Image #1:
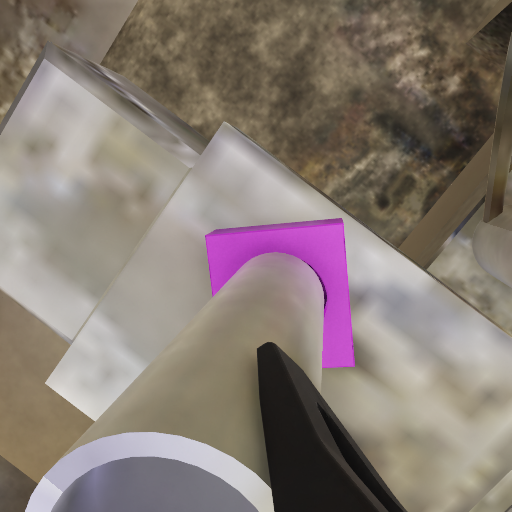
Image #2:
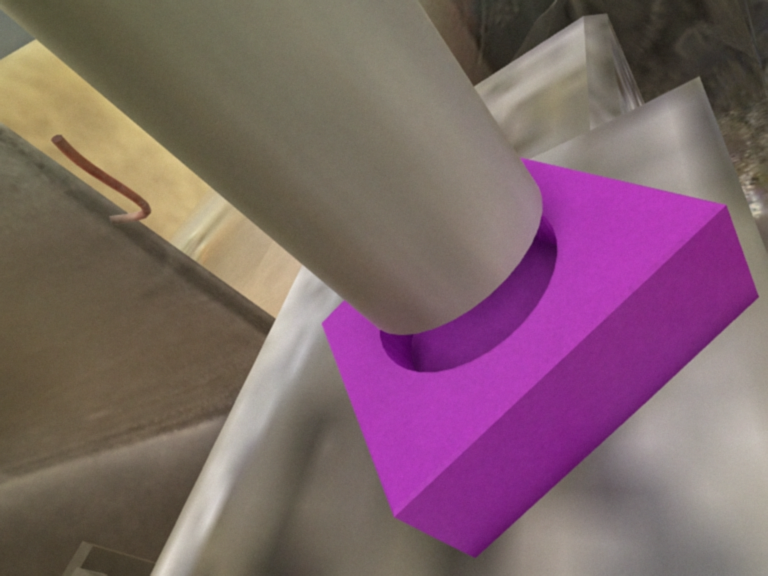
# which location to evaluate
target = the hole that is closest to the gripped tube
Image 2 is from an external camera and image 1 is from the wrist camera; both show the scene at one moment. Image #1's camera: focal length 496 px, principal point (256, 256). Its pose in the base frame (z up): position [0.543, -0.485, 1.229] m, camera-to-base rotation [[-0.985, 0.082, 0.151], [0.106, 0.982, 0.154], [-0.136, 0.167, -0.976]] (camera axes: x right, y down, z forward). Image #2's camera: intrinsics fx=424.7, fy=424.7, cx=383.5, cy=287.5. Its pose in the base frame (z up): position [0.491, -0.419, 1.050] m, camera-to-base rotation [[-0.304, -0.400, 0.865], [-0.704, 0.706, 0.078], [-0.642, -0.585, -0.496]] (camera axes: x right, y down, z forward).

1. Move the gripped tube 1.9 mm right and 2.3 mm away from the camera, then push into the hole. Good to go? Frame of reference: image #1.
Yes. It's already straight, so go ahead.
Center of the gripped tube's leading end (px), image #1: (276, 299)
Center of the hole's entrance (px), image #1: (279, 300)
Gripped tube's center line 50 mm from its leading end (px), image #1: (262, 332)
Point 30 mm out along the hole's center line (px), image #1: (273, 318)
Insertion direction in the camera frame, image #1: [0.14, -0.17, 0.98]
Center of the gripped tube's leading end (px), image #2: (442, 246)
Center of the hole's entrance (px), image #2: (456, 281)
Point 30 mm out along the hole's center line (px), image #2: (370, 188)
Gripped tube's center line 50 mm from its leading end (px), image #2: (264, 46)
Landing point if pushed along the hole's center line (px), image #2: (464, 271)
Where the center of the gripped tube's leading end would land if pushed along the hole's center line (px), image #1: (277, 294)
